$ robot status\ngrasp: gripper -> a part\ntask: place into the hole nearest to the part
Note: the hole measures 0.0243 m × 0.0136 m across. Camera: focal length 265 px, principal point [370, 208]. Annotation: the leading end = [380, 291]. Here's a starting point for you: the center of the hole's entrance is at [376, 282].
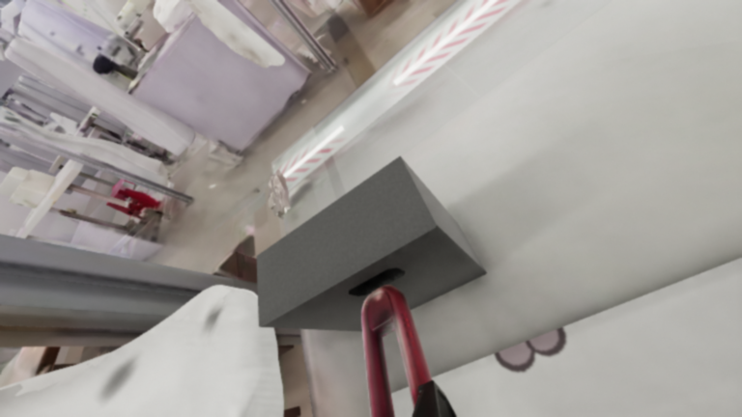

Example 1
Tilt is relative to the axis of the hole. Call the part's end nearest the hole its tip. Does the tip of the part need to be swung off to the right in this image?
No.
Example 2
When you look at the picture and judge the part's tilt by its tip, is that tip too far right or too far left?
The tip is too far right.
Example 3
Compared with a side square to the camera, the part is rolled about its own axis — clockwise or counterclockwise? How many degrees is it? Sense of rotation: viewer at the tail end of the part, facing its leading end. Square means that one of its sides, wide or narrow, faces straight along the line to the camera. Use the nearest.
32° counterclockwise
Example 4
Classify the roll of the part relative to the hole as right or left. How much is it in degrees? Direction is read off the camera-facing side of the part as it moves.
2° left
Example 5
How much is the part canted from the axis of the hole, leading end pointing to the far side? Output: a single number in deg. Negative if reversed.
19
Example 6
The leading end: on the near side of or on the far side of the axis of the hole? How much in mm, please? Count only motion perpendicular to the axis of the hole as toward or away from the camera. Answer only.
0.2 mm to the near side
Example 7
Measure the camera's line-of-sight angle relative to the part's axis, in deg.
53
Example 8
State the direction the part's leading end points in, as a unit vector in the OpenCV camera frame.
[-0.13, -0.57, 0.81]
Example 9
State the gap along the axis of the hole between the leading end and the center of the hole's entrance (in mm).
3.8
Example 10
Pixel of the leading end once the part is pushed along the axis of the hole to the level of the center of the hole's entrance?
[377, 282]
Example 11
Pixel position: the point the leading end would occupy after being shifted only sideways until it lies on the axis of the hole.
[379, 291]
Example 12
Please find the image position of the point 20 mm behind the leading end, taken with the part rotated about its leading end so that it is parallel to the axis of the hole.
[397, 343]
